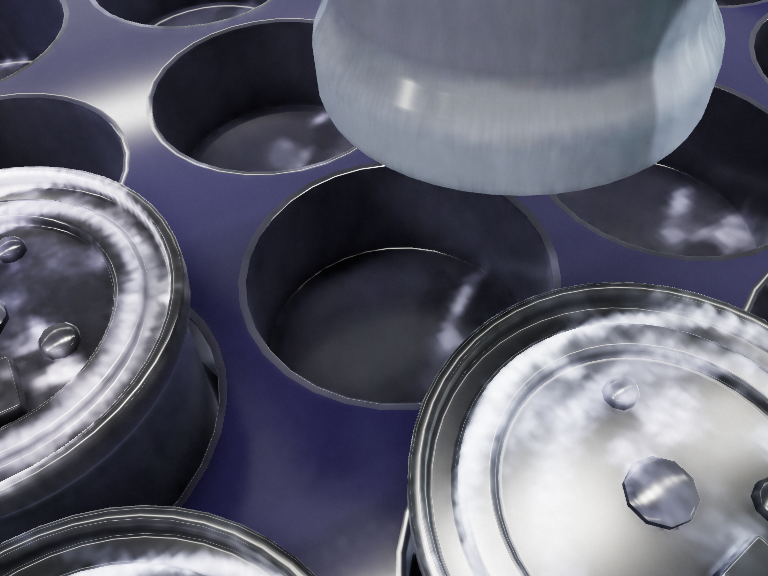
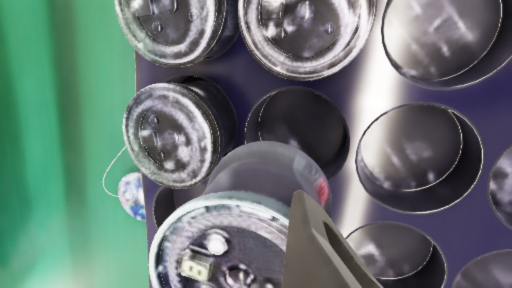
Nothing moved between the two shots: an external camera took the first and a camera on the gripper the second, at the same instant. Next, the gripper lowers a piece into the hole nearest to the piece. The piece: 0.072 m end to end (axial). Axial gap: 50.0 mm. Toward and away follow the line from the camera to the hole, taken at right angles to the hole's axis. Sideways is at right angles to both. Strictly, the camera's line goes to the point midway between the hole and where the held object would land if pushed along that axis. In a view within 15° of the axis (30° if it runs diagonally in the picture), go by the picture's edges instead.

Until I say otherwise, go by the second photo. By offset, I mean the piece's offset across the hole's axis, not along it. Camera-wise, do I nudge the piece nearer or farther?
nearer
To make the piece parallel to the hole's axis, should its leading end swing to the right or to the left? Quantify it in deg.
right, 4°
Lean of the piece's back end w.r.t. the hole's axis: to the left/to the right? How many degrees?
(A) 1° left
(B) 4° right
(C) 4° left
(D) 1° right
B
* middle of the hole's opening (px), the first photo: [399, 268]
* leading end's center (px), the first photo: [506, 73]
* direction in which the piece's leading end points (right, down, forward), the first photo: [0.05, 0.66, 0.75]
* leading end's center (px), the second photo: [269, 198]
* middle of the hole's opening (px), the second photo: [294, 141]
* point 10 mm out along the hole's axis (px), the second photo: [292, 145]
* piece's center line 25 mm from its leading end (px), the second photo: [261, 220]
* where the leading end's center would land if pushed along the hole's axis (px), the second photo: [285, 167]
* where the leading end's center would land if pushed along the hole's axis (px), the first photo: [482, 248]
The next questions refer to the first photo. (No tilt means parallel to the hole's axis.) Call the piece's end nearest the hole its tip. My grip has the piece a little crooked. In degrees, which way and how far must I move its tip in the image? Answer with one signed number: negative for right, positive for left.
2°
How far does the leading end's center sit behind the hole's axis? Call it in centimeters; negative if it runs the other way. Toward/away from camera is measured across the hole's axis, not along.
+0.79
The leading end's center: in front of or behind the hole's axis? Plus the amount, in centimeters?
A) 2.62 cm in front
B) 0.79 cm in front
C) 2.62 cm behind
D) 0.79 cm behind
D
